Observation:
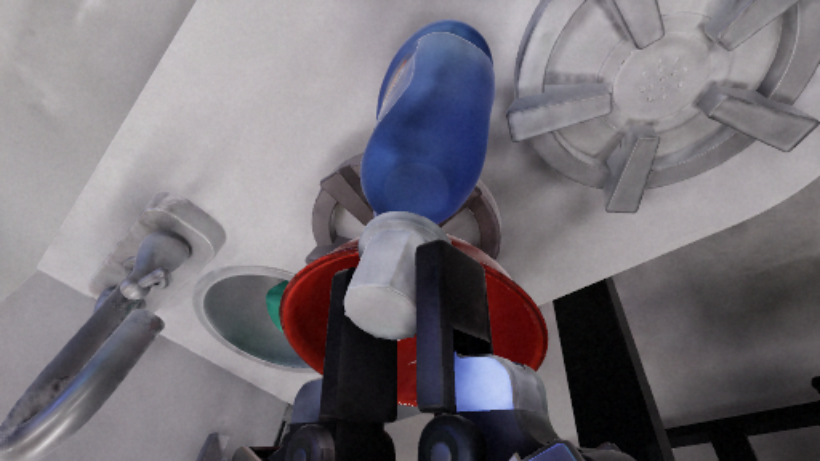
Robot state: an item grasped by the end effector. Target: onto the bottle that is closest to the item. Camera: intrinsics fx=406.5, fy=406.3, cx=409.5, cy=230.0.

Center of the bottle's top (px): (415, 192)
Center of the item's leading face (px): (407, 248)
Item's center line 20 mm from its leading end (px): (386, 302)
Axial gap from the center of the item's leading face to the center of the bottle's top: 33.5 mm
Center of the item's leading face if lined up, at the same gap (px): (402, 261)
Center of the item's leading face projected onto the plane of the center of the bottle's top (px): (420, 181)

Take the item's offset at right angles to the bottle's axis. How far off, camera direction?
5.1 mm too close to the camera.

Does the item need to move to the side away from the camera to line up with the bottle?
Yes

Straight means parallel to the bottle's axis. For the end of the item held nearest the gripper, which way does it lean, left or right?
left

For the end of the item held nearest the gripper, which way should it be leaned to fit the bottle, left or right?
right

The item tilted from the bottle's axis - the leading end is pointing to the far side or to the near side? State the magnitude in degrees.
Far side, 1 degree
